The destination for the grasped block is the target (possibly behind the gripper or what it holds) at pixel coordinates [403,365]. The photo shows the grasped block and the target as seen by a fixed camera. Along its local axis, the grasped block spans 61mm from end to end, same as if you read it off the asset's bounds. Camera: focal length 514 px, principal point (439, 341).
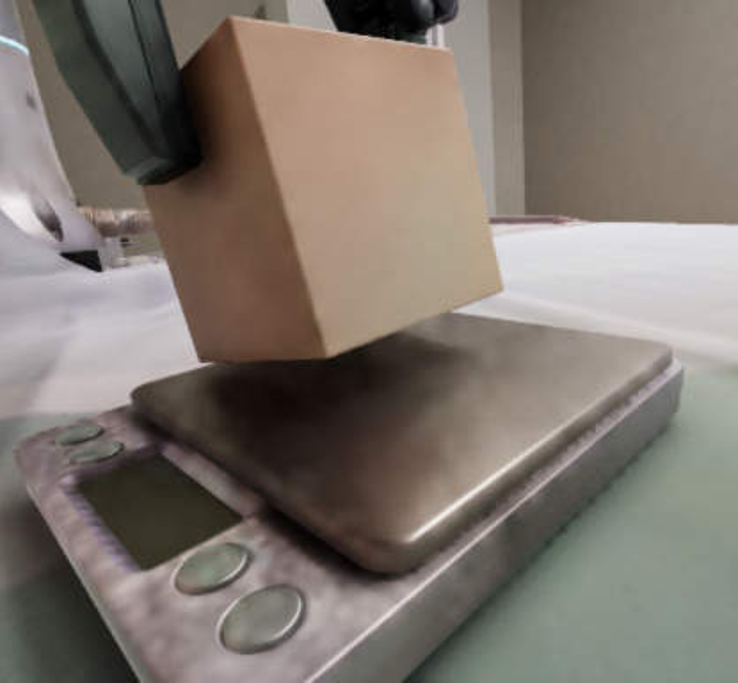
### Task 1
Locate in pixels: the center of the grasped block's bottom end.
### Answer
(352, 327)
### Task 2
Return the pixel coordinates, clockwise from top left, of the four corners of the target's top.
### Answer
(118, 388), (409, 305), (682, 343), (387, 558)
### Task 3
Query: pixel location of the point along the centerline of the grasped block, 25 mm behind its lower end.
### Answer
(327, 234)
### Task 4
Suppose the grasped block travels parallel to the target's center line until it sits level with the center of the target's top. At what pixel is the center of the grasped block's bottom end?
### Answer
(355, 356)
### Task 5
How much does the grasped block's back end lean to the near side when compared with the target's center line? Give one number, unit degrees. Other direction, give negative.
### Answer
-7
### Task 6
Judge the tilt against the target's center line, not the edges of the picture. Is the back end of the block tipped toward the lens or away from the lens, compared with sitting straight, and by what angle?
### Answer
Away from the lens, 7°
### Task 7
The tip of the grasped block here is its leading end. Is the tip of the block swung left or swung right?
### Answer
It's swung right.
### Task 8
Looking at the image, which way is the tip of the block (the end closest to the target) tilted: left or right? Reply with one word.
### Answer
right
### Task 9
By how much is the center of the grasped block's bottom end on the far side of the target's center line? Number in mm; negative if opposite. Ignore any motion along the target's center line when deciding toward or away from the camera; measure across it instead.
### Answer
11.9
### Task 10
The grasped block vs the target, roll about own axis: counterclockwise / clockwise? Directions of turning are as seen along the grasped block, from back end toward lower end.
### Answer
Counterclockwise
